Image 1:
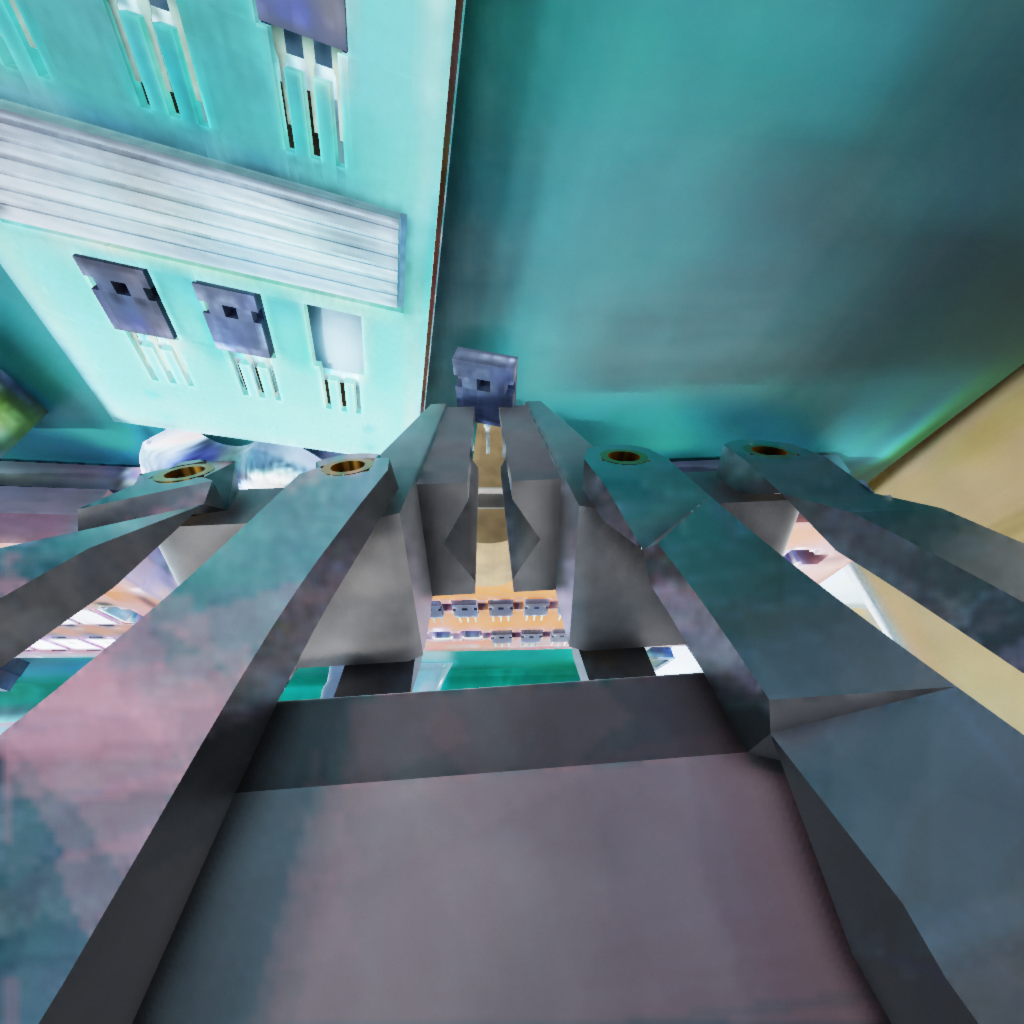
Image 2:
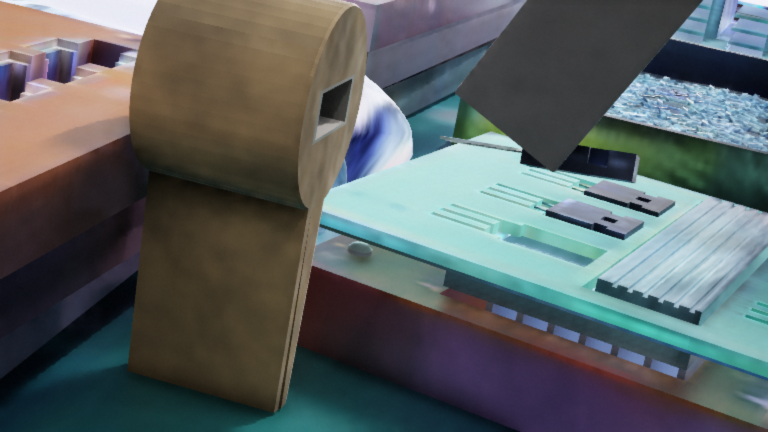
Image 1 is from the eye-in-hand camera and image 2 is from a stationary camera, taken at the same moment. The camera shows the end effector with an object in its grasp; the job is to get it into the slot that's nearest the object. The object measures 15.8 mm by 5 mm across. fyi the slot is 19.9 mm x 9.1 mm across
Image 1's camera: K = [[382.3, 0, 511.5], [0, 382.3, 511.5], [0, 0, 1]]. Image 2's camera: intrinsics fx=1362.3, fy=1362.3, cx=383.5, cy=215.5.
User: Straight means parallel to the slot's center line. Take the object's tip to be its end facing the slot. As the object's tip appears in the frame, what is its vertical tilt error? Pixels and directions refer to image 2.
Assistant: Tip tilted down

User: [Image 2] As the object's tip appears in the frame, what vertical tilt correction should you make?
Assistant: Tip tilted up

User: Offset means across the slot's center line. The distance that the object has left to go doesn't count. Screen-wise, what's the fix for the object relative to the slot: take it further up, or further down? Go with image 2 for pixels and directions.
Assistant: Take it further up on the screen.

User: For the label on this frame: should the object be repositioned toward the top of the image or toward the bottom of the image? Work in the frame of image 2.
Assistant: Top

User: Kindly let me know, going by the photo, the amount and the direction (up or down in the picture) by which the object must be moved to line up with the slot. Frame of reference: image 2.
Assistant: Up, 0.8 mm
